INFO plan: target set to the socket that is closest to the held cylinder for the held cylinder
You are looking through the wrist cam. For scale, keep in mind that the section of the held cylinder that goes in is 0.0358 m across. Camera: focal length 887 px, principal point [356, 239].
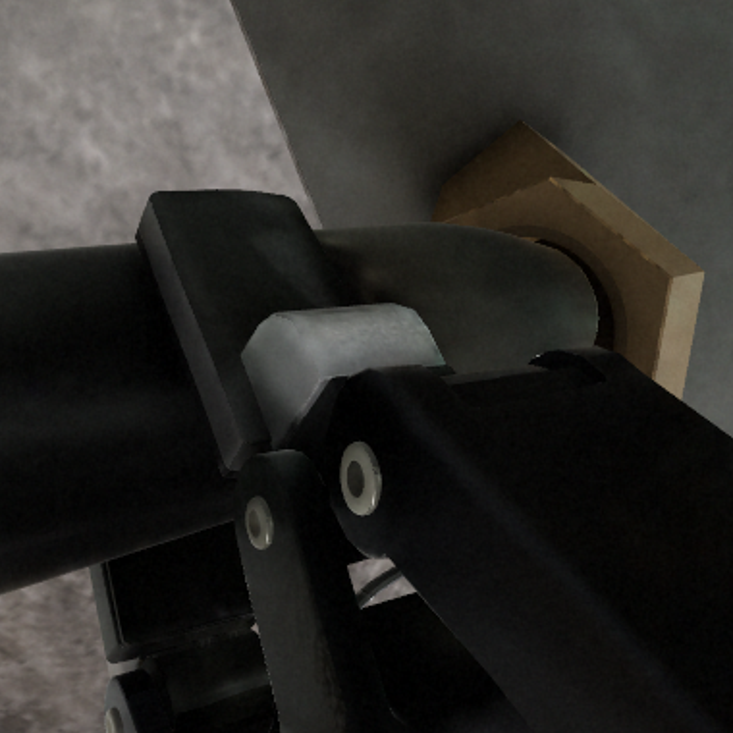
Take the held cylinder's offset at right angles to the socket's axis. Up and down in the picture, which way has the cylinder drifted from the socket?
Up
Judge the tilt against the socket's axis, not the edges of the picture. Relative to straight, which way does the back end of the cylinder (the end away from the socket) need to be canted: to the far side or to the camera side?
Camera side
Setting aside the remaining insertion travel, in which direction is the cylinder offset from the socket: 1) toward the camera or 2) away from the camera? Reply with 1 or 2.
1
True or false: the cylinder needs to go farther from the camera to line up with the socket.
True
